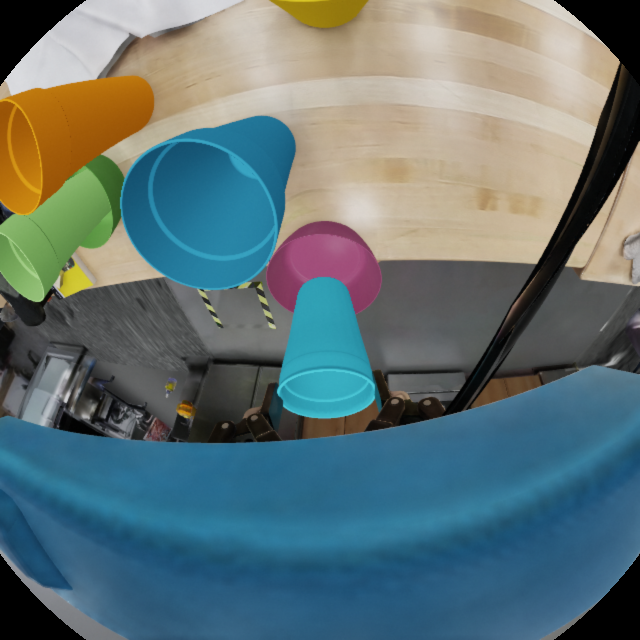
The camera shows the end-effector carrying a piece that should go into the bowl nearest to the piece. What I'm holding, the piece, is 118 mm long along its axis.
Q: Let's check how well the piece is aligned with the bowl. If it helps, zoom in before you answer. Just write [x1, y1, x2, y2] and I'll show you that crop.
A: [190, 120, 460, 390]
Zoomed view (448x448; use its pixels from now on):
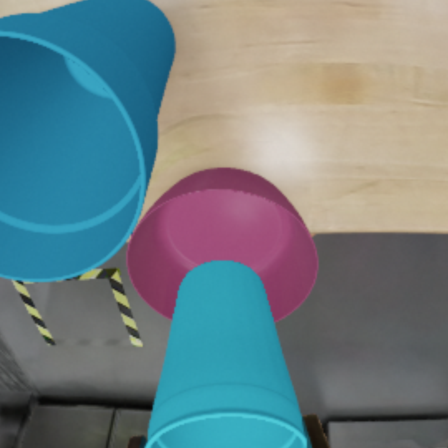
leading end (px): (221, 292)
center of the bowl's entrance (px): (221, 270)
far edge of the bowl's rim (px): (216, 332)
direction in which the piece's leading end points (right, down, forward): [-0.01, -0.70, 0.71]
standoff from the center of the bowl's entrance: 8.1 mm
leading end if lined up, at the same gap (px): (220, 279)
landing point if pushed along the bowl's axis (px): (222, 283)
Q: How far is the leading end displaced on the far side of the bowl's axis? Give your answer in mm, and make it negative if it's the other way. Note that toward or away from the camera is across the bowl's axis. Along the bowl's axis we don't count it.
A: 11.3
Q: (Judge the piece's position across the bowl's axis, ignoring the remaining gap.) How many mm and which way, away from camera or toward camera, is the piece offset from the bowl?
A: 11.3 mm away from the camera.
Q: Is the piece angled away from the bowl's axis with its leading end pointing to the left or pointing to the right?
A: left
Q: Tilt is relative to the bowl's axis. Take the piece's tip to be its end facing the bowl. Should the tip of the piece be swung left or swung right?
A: It should be swung right.
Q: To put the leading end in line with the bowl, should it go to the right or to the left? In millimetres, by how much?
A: left, 1.2 mm
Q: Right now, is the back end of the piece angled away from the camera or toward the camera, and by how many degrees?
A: Toward the camera, 5 degrees
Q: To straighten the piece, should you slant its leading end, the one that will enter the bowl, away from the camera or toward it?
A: toward
